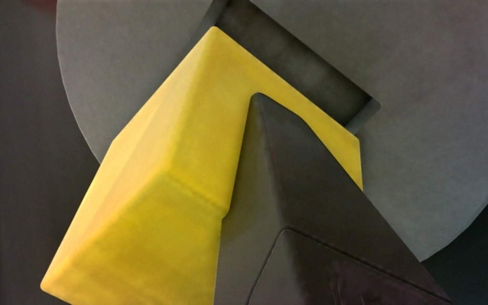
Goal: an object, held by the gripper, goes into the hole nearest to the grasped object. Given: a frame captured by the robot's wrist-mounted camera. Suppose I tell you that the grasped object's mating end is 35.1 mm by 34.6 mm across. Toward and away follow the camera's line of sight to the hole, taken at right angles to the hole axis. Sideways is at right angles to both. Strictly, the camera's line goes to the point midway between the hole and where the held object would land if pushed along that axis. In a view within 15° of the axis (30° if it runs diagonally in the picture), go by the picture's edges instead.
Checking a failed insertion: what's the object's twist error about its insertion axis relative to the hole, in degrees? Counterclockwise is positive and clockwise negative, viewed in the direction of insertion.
-9°

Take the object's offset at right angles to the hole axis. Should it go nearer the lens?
Yes

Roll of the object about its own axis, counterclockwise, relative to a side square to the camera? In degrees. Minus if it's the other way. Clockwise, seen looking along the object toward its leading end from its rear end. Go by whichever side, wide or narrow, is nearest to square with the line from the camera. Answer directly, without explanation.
-28

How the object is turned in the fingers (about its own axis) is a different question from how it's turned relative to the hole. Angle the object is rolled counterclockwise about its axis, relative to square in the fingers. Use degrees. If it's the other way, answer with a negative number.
1

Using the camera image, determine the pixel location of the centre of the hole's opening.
[252, 111]

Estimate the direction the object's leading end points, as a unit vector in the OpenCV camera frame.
[0.12, -0.66, 0.74]

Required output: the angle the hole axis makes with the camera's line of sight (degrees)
34

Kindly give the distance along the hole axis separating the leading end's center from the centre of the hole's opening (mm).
8.9

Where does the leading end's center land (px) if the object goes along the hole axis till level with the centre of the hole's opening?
[248, 118]

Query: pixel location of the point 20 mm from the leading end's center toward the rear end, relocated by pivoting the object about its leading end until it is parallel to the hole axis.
[184, 199]

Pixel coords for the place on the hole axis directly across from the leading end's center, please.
[236, 132]

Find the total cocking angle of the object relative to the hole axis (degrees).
16
